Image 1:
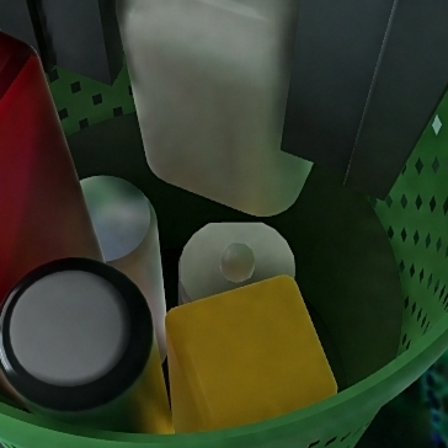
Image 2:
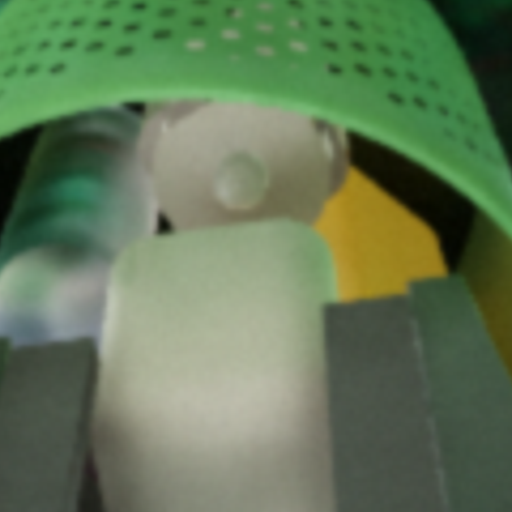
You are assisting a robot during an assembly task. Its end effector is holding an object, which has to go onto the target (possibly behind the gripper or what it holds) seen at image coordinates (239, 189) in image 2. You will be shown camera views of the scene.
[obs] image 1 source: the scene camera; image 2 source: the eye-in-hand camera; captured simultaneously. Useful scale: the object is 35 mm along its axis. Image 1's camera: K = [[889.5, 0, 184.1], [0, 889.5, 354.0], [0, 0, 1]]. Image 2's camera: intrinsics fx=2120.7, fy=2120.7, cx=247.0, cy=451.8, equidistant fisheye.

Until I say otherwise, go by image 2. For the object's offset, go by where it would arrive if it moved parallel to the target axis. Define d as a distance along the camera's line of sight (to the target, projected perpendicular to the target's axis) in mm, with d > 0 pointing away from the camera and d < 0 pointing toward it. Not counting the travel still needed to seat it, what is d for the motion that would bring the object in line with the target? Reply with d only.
-1.8

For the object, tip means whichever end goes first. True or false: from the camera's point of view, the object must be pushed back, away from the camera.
False

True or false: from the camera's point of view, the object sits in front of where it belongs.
False

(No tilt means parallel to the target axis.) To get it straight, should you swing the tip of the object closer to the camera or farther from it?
farther
